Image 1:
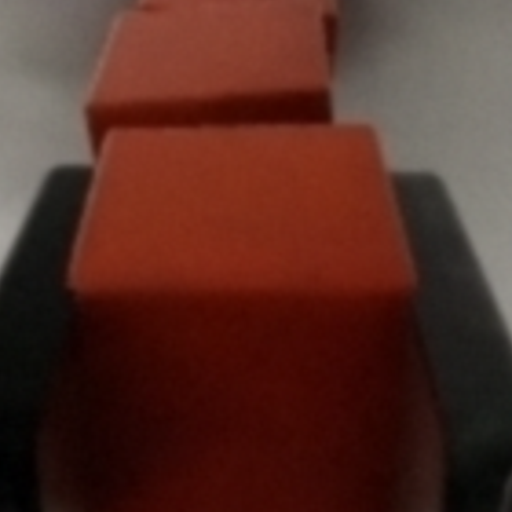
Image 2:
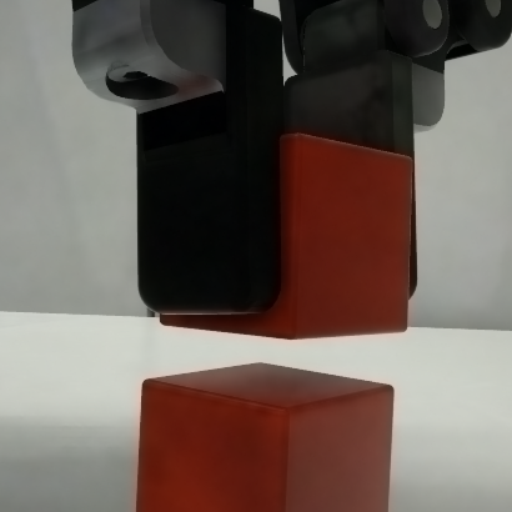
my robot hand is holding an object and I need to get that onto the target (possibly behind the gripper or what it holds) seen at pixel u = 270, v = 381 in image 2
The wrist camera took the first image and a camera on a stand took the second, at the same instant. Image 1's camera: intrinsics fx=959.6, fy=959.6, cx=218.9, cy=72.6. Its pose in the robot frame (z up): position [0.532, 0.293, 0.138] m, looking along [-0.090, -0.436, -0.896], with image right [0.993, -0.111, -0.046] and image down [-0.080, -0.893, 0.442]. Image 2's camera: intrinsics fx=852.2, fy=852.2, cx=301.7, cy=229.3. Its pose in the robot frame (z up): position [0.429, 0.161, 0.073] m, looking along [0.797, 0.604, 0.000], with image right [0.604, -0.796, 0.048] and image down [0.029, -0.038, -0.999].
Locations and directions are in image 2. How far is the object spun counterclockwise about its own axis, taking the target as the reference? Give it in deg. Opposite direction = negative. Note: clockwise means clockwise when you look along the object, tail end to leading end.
-4
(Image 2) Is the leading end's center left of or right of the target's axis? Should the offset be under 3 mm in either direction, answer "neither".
neither
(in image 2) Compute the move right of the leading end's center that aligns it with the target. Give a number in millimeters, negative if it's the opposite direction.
-1.6
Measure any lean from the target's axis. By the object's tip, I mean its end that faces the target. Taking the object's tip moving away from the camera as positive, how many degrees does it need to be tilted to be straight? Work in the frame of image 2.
2°
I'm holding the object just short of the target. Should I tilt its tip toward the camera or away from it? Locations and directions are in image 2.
Away from the camera.
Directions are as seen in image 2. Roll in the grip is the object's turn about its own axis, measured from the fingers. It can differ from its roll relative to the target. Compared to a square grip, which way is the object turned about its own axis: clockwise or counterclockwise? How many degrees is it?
Counterclockwise, 2°
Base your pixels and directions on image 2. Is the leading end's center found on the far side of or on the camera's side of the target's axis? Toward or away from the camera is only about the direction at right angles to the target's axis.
Far side
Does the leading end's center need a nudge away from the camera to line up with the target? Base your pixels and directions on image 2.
No
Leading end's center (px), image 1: [244, 236]
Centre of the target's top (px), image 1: [219, 202]
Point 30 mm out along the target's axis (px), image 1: [201, 415]
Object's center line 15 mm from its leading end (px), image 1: [244, 335]
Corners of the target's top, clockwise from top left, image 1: [80, 106], [332, 86], [346, 290], [119, 303]
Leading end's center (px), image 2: [284, 329]
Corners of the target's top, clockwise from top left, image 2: [138, 378], [259, 360], [398, 384], [286, 409]
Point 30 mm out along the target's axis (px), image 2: [281, 166]
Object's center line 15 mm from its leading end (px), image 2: [288, 224]
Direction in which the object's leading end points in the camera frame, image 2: [-0.03, 1.00, -0.04]
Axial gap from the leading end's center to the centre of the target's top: 7.1 mm
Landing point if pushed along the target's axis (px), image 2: [282, 378]
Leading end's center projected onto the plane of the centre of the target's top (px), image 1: [246, 197]
